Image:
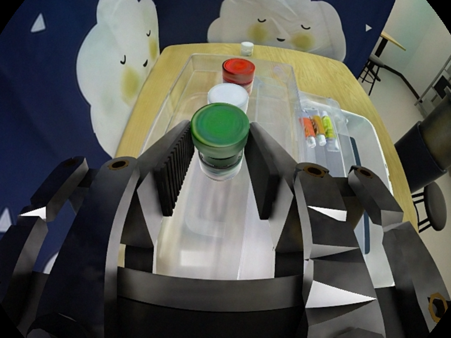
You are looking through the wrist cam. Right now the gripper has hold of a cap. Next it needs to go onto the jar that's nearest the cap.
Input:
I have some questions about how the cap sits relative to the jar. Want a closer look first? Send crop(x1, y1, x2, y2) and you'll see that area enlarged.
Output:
crop(170, 90, 270, 190)
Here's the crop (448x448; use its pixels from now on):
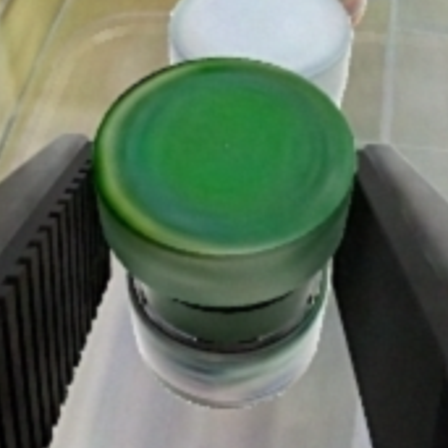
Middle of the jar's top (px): x=227, y=232
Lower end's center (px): x=223, y=200
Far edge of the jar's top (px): x=227, y=160
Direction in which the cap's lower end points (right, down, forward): [-0.03, 0.44, 0.90]
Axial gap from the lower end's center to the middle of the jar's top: 11.1 mm
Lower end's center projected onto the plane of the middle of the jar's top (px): x=224, y=246
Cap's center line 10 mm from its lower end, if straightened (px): x=223, y=152
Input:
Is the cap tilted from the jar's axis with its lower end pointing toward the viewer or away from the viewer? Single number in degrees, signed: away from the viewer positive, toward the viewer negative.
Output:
0
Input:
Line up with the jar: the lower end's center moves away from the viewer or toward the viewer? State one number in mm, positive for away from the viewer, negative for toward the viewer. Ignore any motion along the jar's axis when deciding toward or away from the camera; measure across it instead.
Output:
2.7
